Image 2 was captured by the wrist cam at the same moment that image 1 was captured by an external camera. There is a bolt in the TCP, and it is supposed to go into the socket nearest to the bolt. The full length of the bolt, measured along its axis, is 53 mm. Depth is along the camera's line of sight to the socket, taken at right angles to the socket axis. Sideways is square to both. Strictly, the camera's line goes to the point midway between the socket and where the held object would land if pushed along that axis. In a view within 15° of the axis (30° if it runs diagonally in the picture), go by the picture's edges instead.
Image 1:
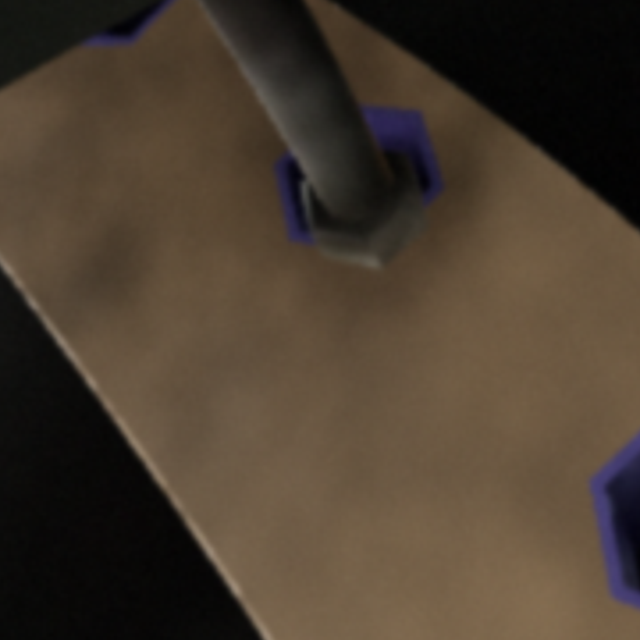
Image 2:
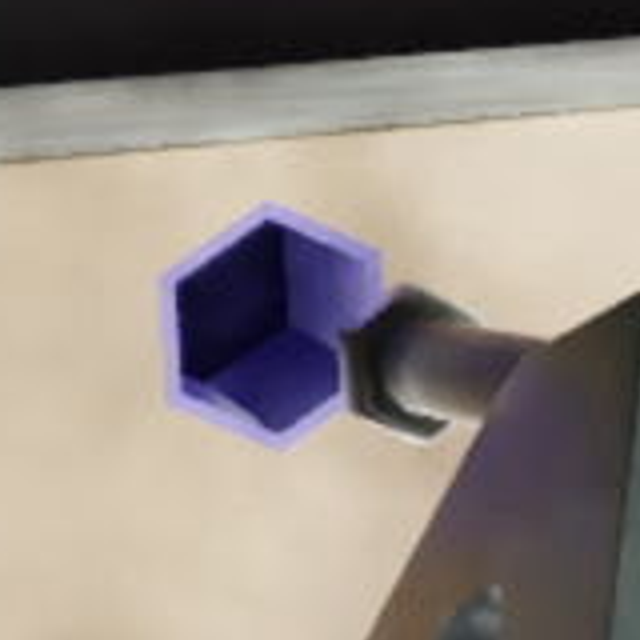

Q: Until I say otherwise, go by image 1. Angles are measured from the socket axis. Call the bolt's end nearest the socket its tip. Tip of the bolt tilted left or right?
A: Left
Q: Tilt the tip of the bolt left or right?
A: Right
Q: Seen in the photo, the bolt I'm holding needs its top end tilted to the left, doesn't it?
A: Yes
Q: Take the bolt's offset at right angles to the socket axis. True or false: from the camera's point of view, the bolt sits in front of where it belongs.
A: True
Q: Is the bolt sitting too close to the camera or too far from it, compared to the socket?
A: Too close
